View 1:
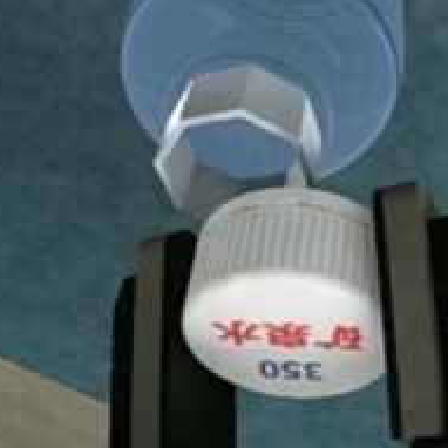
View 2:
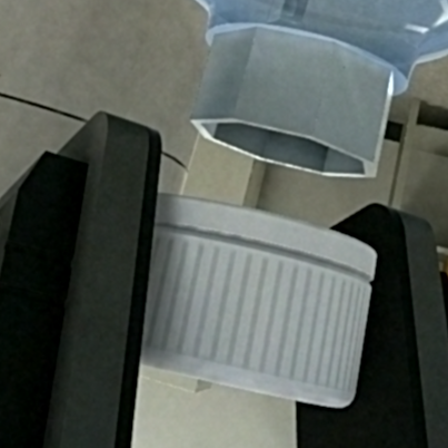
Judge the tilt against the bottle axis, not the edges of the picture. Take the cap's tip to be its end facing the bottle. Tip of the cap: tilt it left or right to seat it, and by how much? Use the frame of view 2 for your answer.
Right by 3°
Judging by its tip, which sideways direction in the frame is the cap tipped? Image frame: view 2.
Left
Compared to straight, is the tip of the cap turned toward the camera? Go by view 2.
No
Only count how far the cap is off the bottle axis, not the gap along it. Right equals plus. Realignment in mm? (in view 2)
3.0 mm
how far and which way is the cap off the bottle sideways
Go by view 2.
3.0 mm left
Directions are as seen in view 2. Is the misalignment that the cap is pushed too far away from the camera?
No
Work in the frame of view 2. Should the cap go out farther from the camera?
Yes
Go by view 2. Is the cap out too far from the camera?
No
